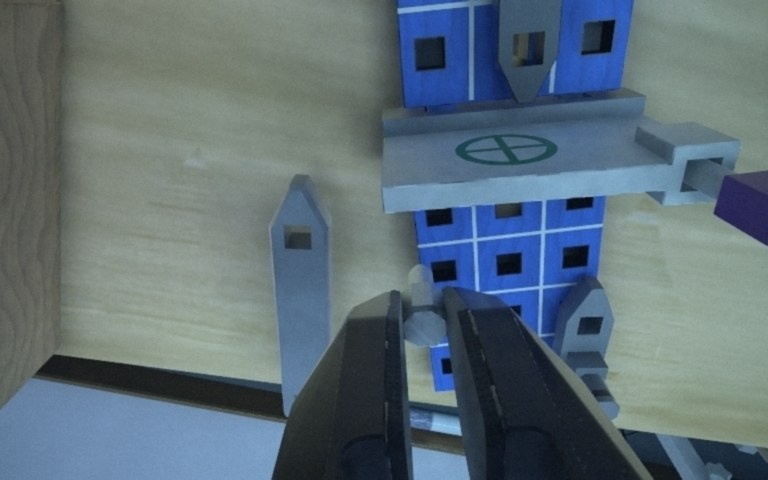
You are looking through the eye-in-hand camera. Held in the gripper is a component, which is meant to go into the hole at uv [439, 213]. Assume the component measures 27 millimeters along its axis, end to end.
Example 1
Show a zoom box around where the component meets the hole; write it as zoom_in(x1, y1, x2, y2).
zoom_in(290, 140, 520, 370)
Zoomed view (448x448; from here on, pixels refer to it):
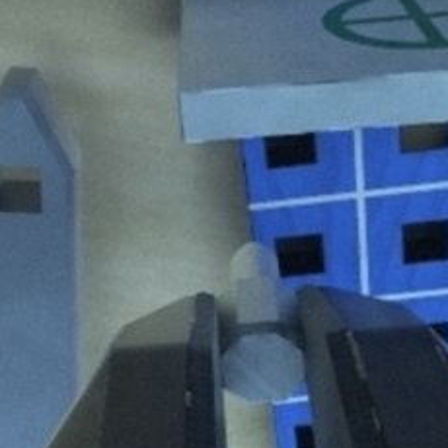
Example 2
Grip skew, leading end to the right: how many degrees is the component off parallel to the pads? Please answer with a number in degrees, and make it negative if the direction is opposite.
2
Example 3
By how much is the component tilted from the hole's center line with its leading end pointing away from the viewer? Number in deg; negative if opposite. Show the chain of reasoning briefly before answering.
If it were straight, the component would be seen about 33° from end-on
It's seen about 28° from end-on
Its tail end leans 33 - 28 = 5° toward the viewer, so its leading end points away from the viewer
Answer: 5
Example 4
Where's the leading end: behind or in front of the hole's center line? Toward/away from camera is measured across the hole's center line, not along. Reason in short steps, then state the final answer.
Leading end at (253, 254), hole at (290, 143)
Gap along the axis ≈ 25.9 mm
Pushed straight in, it lands at (244, 170)
Its miss has a component of 18.9 px away from the viewer
Scale that way ≈ 5.41 px/mm
Offset = 18.9 / 5.41 = 3.5 mm
Answer: behind
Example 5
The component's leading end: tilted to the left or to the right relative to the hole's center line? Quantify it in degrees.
0°
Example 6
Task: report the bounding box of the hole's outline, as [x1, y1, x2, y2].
[264, 119, 315, 168]
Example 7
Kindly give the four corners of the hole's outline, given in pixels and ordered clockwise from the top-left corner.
(264, 125), (312, 119), (315, 162), (268, 168)
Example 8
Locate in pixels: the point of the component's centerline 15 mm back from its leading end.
(258, 311)
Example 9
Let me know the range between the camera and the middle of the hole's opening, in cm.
14.3 cm
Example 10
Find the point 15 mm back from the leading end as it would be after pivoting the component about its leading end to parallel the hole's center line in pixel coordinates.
(260, 319)
